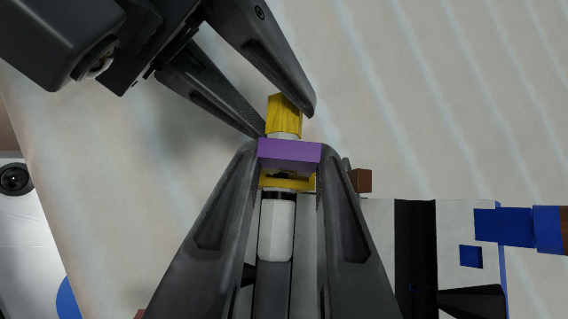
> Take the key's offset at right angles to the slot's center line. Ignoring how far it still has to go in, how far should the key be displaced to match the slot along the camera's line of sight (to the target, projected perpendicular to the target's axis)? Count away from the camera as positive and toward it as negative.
+2 mm

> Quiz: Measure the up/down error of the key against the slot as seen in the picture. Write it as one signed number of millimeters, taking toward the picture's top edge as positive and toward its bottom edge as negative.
+1 mm

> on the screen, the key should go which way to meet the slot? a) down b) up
a

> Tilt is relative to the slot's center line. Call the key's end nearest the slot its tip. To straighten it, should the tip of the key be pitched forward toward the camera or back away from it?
The tip should be pitched forward toward the camera.

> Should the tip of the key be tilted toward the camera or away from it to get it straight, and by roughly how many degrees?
Toward the camera, 15°

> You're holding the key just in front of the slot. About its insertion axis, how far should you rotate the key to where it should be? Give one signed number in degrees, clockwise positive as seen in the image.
-2°

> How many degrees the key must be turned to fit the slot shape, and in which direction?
2° counterclockwise

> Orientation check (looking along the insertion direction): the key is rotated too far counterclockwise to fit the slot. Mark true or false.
False

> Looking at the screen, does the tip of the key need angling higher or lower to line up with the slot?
Higher
